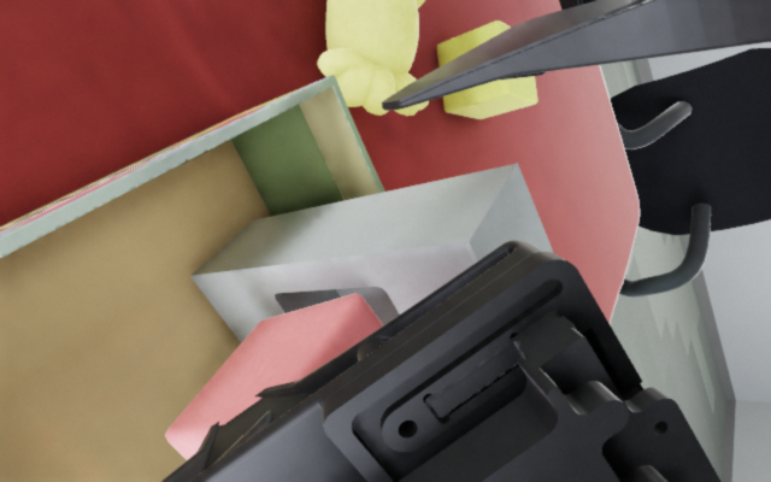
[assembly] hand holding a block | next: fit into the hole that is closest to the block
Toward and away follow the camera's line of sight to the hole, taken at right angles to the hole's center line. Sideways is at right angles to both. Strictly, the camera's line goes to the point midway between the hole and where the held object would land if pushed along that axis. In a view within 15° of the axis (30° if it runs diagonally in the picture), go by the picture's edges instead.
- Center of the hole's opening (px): (359, 348)
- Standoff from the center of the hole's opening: 0.74 cm

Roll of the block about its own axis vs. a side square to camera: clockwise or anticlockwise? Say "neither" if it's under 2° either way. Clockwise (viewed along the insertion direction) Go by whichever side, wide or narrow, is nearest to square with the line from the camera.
Clockwise
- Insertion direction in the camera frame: [0.47, -0.59, 0.66]
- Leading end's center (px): (351, 361)

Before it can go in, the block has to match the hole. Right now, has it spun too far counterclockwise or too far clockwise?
counterclockwise

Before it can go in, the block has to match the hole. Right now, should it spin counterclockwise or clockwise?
clockwise
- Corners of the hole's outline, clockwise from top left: (271, 293), (383, 286), (453, 408), (342, 395)
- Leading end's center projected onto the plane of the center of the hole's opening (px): (360, 348)

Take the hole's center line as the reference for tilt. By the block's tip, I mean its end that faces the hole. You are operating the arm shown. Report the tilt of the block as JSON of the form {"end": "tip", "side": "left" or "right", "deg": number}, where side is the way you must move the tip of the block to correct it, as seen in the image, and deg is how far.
{"end": "tip", "side": "right", "deg": 2}

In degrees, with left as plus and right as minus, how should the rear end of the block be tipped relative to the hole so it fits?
+2°
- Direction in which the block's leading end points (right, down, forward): [0.42, -0.57, 0.70]

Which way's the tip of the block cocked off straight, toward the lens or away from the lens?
Away
